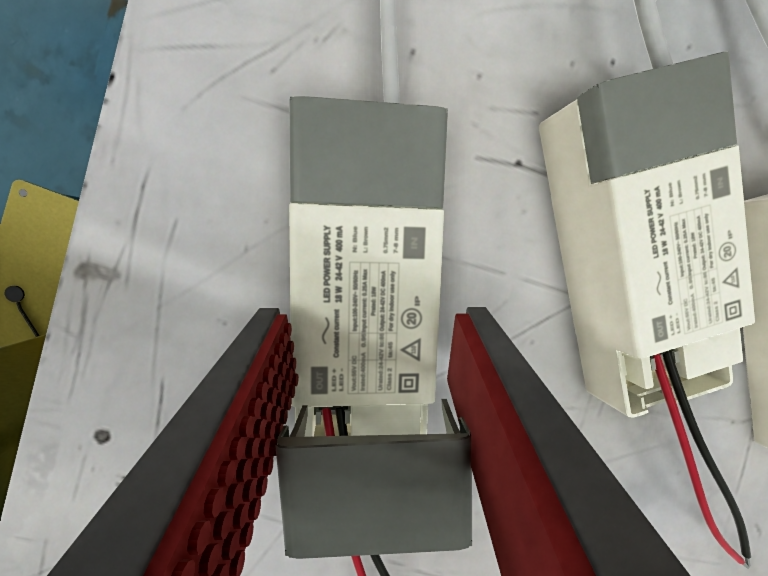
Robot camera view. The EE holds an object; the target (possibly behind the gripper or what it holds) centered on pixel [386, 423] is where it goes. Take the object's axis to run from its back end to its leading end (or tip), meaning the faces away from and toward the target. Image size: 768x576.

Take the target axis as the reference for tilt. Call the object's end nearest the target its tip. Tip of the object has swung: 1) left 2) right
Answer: 2
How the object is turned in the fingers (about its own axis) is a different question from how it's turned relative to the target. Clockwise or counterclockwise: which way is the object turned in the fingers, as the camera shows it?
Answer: counterclockwise
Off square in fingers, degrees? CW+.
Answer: -2°
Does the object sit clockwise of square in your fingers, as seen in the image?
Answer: No
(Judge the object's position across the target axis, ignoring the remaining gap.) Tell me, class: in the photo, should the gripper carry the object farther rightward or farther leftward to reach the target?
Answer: It should carry it farther rightward.
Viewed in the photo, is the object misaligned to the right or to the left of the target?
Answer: Left
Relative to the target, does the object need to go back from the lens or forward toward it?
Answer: Back from the lens, 1.2 mm.
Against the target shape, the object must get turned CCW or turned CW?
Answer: CW
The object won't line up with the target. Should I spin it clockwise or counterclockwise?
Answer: Spin it 3° clockwise.
